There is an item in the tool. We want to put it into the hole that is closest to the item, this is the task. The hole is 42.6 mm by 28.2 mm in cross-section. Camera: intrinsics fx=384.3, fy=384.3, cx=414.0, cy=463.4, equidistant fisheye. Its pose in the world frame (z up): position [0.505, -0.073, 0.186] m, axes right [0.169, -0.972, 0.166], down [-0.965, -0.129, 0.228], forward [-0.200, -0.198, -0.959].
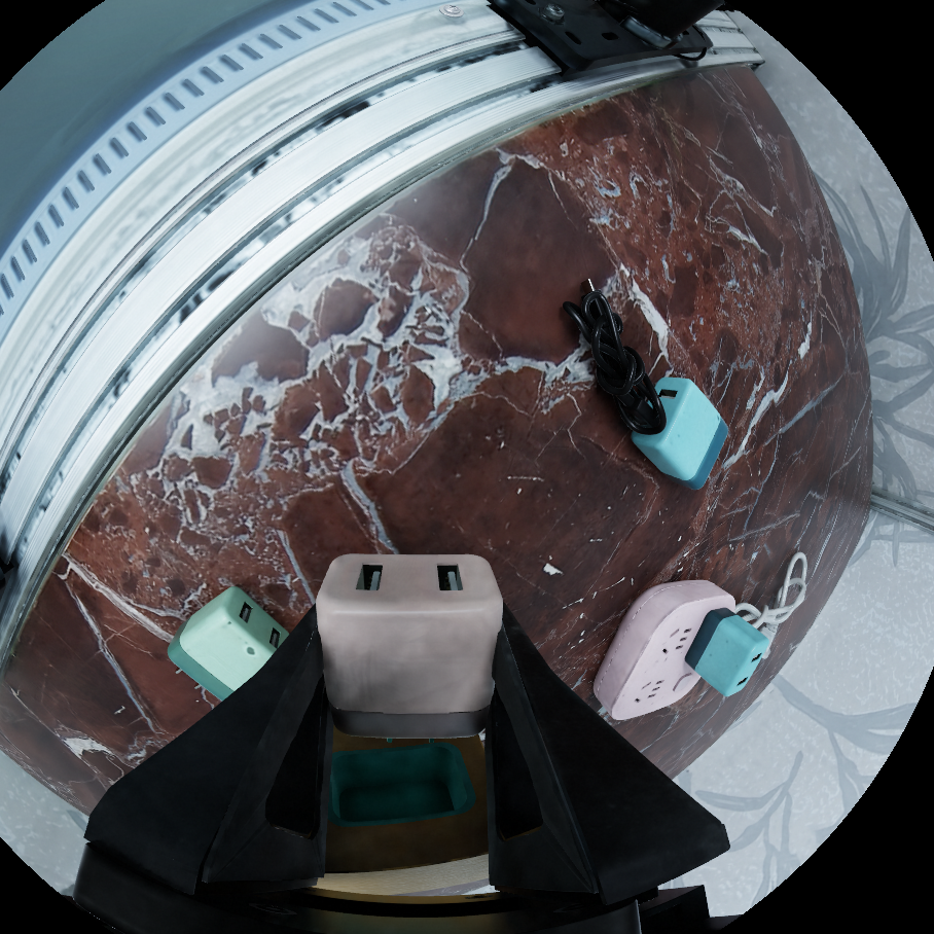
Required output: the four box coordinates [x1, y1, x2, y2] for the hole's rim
[330, 744, 471, 822]
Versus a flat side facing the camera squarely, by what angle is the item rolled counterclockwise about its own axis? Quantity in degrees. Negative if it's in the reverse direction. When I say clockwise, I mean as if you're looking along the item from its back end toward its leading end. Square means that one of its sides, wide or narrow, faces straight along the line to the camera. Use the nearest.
-1
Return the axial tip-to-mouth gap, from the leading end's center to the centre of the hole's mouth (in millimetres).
18.5 mm
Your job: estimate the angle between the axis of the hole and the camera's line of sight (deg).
29°
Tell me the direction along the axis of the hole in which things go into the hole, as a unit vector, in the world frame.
[-0.99, -0.15, 0.00]
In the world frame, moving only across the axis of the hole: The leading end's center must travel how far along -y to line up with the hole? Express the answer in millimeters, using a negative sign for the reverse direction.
-5.2
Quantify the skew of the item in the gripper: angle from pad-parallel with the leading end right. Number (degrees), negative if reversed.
0
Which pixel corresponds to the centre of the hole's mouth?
(396, 783)
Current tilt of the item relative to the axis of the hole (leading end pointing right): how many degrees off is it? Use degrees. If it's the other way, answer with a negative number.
1
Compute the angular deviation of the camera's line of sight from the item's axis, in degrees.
36°
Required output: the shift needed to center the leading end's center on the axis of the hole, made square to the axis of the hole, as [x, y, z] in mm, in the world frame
[-0.8, 5.2, 6.6]
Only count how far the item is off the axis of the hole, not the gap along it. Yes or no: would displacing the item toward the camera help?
Yes
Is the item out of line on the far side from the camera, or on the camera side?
On the far side from the camera, 7.4 mm.
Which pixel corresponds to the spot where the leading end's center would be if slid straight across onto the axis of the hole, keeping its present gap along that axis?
(396, 755)
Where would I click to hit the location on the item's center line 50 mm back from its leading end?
(409, 615)
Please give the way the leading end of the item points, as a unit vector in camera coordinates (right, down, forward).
[0.00, 0.97, 0.23]
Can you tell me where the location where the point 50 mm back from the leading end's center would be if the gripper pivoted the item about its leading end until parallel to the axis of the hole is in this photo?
(414, 614)
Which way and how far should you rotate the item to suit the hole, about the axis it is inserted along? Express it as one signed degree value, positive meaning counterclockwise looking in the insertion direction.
+10°
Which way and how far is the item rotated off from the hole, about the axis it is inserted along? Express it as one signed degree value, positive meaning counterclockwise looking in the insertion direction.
-10°
